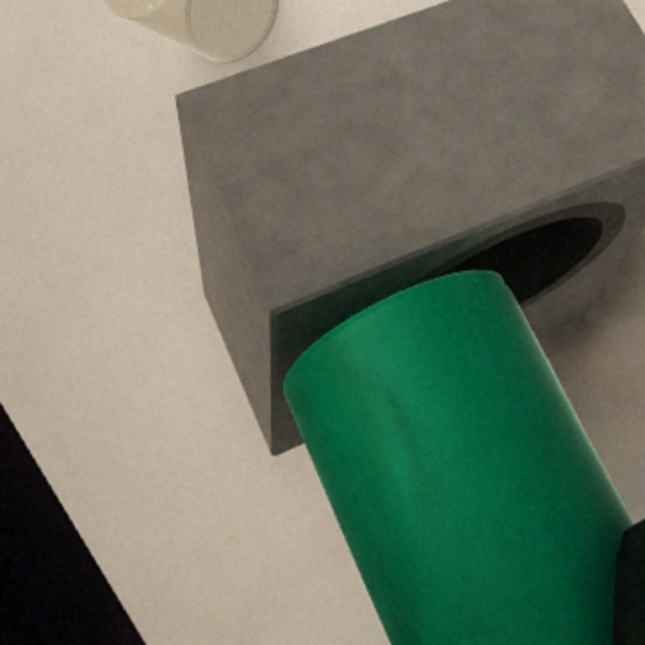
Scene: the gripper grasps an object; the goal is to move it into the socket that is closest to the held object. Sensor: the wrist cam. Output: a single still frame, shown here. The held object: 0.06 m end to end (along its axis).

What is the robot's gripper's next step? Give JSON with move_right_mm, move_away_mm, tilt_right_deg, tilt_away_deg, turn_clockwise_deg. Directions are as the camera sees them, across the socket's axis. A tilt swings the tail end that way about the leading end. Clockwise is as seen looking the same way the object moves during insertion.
{"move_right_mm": 14.5, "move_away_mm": 22.8, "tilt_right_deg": 0, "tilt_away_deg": 1, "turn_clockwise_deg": 0}
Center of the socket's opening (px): (492, 285)
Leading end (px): (394, 332)
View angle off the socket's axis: 76°
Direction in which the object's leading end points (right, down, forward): [-0.44, -0.81, 0.39]
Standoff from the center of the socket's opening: 5.5 mm
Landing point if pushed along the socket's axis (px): (376, 294)
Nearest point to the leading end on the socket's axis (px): (510, 319)
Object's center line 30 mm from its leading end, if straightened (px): (504, 560)
